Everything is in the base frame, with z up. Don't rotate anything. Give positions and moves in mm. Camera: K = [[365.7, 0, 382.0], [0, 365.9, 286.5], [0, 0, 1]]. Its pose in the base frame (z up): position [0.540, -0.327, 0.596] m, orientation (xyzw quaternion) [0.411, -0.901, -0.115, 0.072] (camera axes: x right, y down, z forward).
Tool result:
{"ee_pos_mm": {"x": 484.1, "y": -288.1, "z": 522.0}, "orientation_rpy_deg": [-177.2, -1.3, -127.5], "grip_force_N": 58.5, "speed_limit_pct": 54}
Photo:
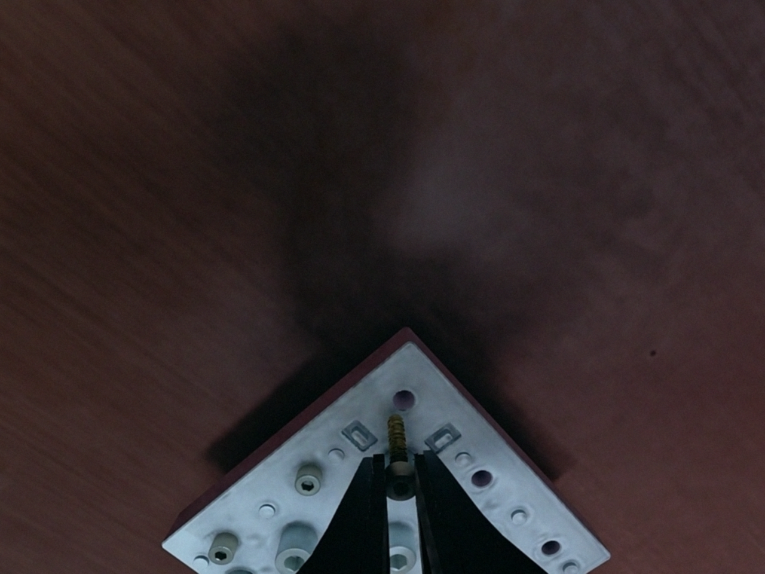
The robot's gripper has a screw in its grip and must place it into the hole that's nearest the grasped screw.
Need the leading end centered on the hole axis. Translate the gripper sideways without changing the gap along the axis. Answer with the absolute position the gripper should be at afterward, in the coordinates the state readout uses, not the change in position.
{"x": 486.0, "y": -293.3, "z": 522.0}
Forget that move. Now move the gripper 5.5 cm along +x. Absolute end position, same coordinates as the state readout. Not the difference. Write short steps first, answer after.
Now at {"x": 484.1, "y": -288.1, "z": 522.0}
Move by {"x": 55.0, "y": 0.0, "z": 0.0}
x: 484.1 + 55.0 = 539.1
y: -288.1 + 0.0 = -288.1
z: 522.0 + 0.0 = 522.0
Final answer: {"x": 539.1, "y": -288.1, "z": 522.0}
